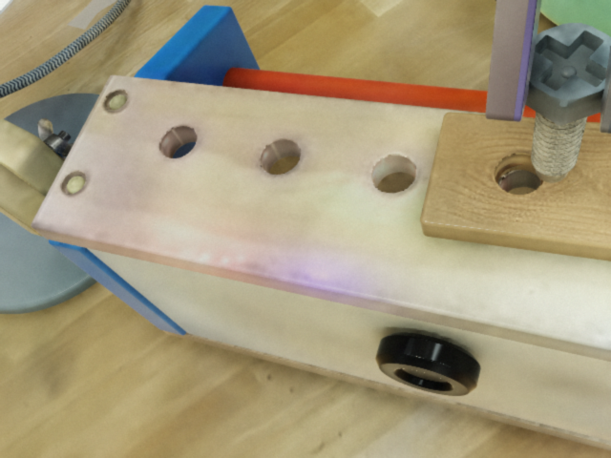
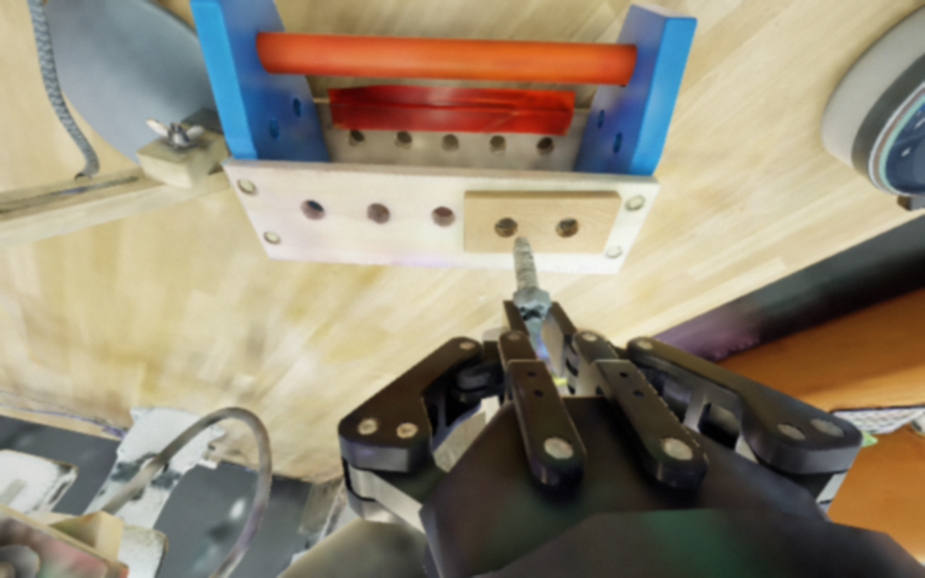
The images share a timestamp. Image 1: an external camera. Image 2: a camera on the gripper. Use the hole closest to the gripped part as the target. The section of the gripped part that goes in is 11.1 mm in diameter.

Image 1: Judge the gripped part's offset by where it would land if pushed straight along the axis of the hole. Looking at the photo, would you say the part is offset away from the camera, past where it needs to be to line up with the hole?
No

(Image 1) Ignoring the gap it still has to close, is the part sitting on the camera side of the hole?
Yes

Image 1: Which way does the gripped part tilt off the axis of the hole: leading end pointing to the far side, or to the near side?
far side

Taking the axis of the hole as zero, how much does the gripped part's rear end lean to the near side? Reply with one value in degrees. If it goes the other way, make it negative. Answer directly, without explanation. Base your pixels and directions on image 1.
6

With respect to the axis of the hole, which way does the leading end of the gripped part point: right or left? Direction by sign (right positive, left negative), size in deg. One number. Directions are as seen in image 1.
-1
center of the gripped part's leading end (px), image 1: (551, 170)
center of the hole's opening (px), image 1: (519, 173)
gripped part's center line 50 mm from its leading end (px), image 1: (569, 62)
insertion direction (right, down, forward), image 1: [0.25, 0.46, 0.85]
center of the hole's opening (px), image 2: (506, 228)
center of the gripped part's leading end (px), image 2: (521, 240)
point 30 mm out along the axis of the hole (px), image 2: (509, 261)
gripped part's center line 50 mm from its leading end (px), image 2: (531, 311)
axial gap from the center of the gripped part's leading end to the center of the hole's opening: 8.3 mm
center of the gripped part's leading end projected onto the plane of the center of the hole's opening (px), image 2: (519, 232)
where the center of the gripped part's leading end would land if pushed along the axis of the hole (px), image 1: (549, 185)

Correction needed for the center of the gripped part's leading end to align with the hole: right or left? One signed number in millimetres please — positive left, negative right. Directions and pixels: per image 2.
7.9

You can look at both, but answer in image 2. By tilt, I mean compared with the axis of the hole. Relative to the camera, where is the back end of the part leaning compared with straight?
Away from the camera

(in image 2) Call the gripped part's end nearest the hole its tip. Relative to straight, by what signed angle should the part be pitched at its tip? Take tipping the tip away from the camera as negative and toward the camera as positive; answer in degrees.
-6°
